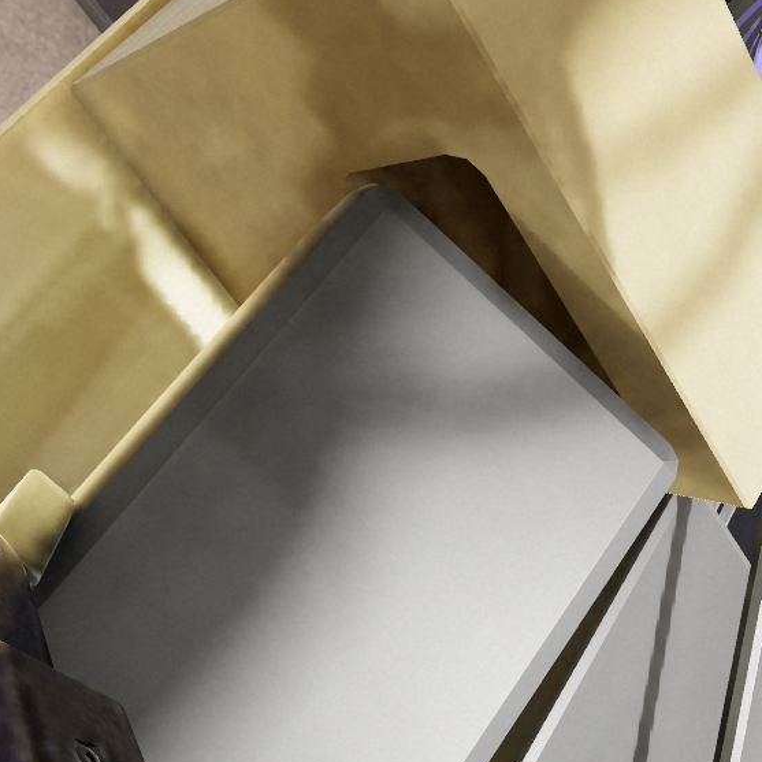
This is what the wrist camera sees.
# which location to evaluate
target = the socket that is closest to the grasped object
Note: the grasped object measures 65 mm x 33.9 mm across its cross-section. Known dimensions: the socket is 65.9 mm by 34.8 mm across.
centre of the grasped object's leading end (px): [490, 330]
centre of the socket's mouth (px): [488, 309]
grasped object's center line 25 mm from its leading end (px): [400, 445]
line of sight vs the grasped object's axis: 64 deg
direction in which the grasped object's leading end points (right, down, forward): [0.64, -0.72, 0.29]
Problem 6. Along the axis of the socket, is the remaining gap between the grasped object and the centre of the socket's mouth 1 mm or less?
no
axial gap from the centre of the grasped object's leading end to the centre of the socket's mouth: 10.7 mm
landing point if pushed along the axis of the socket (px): [524, 286]
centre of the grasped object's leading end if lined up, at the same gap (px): [455, 350]
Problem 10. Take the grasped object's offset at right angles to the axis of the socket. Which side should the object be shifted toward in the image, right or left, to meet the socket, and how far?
Left, 2.4 mm
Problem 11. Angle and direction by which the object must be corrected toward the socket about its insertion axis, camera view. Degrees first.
21° clockwise
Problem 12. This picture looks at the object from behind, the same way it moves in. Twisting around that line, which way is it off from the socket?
Counterclockwise.
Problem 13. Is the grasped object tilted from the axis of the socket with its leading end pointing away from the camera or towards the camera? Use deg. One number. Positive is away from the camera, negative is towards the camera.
-5
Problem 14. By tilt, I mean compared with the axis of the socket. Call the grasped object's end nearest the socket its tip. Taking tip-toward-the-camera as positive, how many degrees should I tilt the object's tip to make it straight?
-5 degrees
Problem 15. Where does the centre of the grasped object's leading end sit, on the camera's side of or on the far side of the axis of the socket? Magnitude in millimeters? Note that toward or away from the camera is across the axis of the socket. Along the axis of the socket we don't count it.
12.4 mm to the camera's side
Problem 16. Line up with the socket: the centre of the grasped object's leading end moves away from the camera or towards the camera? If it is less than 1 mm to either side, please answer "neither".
away
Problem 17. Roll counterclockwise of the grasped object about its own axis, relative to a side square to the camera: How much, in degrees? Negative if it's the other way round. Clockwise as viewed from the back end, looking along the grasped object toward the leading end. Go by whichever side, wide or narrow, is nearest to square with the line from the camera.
-15
